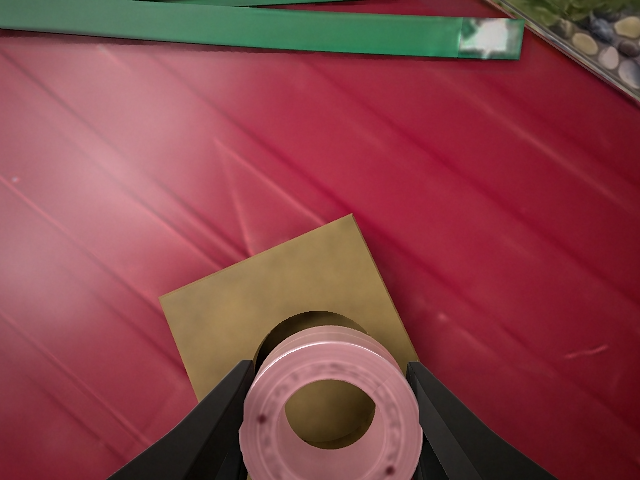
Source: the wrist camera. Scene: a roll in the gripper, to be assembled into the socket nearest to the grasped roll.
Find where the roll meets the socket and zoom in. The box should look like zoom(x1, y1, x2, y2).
zoom(160, 180, 460, 480)
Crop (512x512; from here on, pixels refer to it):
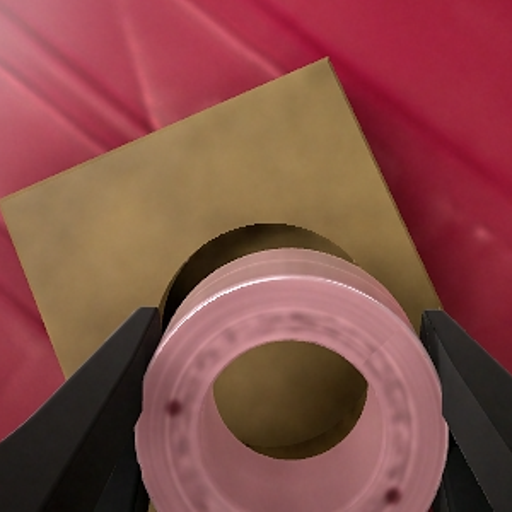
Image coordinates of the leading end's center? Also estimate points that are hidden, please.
[290, 381]
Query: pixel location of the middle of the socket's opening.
[270, 342]
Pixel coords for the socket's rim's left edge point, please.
[152, 342]
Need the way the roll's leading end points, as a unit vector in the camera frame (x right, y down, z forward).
[0.02, -0.01, 1.00]
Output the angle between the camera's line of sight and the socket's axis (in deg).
12 deg
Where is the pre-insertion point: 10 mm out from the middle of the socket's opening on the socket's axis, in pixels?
[269, 356]
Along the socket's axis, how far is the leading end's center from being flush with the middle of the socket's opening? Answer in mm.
Can't tell exactly when looking along the axis: roughly 12 to 27 mm. A side view would help.
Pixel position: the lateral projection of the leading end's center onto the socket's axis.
[269, 367]
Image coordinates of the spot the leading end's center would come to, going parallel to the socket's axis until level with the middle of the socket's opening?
[287, 354]
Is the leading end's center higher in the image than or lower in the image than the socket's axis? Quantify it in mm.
lower, 2.1 mm
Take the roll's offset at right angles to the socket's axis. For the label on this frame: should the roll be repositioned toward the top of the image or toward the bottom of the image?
Top
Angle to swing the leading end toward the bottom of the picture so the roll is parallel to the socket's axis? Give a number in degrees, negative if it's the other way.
+8
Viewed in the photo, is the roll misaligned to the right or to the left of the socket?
Right
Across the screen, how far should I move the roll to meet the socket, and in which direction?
3.2 mm to the left
